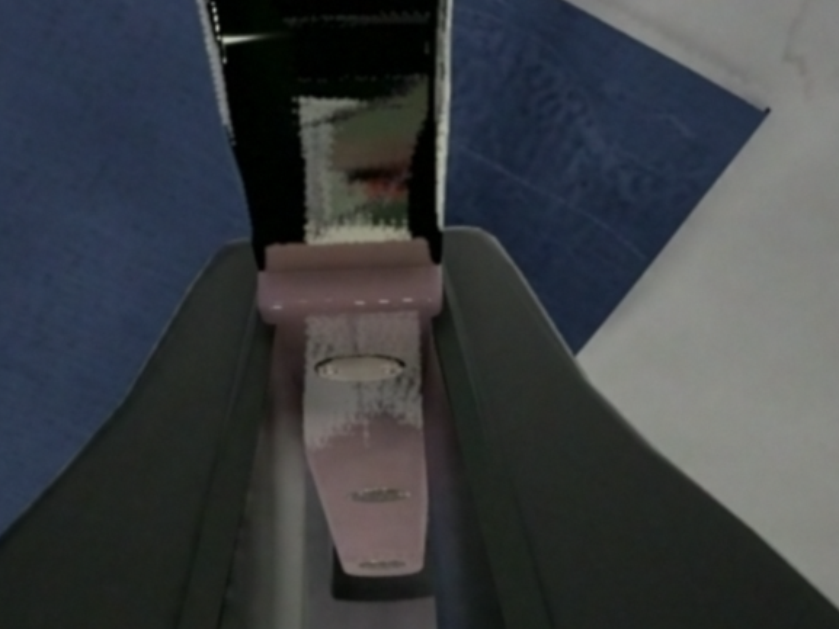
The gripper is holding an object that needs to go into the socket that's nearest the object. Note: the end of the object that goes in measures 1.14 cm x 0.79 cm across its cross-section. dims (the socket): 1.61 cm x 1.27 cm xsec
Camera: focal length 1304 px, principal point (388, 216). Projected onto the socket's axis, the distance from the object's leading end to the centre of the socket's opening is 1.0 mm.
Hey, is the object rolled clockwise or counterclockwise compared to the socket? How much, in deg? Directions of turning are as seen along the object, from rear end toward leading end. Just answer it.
1° clockwise

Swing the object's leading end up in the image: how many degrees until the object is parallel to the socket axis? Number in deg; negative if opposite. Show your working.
Leading end at (383, 550)
50 mm back along its center line: (374, 476)
If it were straight, that would be at (379, 430)
The difference has a component of 44.6 px down in the image
At about 8.61 px/mm, that's 44.6 / 8.61 = 5.2 mm
Its rear end leans asin(5.2 / 50) = 6° that way, so its leading end points up in the image
Final answer: -6

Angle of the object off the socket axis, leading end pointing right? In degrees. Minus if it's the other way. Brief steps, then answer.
Leading end at (383, 550)
50 mm back along its center line: (374, 476)
If it were straight, that would be at (379, 430)
The difference has a component of 4.7 px left
At about 8.98 px/mm, that's 4.7 / 8.98 = 0.5 mm
Its rear end leans asin(0.5 / 50) = 1° that way, so its leading end points right
Final answer: 1

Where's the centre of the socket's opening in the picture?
(384, 557)

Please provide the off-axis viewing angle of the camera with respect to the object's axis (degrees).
9

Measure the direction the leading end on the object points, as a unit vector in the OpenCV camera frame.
[0.02, 0.40, 0.92]

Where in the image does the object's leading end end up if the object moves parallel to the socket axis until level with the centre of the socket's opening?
(383, 552)

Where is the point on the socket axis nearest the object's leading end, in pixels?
(384, 555)
